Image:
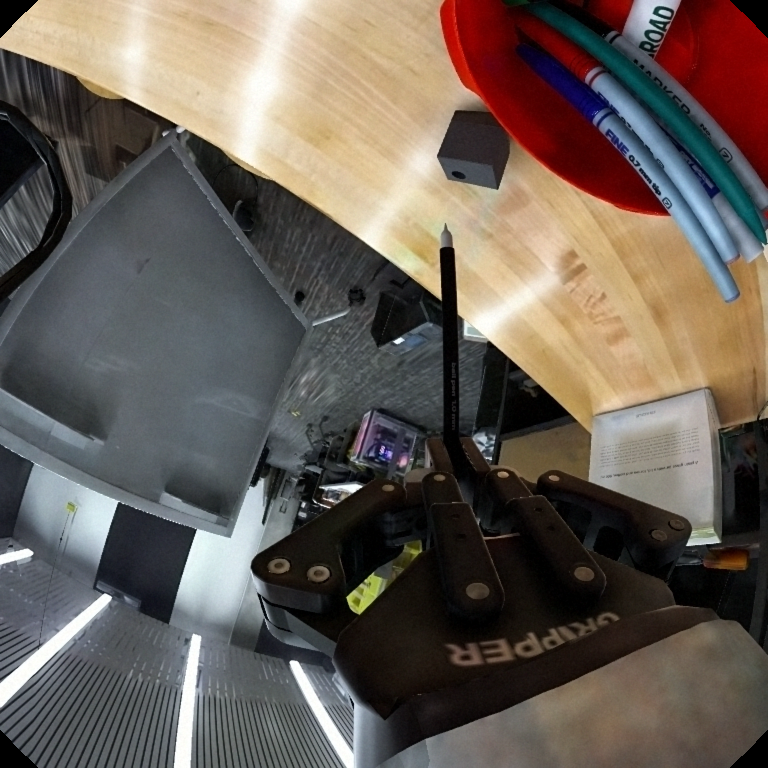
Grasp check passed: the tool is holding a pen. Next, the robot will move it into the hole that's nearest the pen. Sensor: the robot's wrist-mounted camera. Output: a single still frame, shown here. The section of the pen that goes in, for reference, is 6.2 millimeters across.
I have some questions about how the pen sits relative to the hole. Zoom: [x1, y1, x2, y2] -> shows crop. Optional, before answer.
[370, 140, 530, 300]
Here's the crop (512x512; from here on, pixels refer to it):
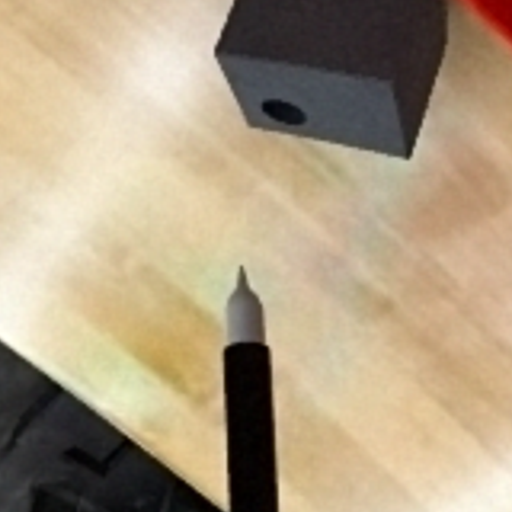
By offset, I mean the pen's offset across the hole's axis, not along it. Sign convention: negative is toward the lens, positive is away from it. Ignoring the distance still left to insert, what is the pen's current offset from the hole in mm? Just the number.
-5
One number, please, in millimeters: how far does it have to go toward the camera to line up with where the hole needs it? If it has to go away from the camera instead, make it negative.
-5 mm
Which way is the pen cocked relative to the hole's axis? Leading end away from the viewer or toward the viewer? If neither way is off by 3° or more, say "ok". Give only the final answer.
away
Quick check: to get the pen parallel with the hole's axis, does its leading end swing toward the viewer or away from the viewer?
toward
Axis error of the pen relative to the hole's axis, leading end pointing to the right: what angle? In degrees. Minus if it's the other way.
-20
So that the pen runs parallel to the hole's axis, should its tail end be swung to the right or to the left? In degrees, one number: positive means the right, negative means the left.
-20
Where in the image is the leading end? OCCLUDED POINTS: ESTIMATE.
(241, 266)
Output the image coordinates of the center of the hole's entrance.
(283, 112)
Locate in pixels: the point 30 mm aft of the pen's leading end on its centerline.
(251, 442)
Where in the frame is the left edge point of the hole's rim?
(260, 104)
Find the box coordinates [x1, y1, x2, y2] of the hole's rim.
[260, 99, 307, 125]
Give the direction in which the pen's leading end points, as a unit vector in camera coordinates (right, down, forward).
[0.00, -1.00, 0.05]
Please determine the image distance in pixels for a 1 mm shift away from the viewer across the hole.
2.6
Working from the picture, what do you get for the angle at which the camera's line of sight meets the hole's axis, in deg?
62°
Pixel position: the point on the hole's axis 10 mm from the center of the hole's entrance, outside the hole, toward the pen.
(266, 160)
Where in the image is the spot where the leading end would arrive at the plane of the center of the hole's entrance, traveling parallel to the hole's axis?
(299, 104)
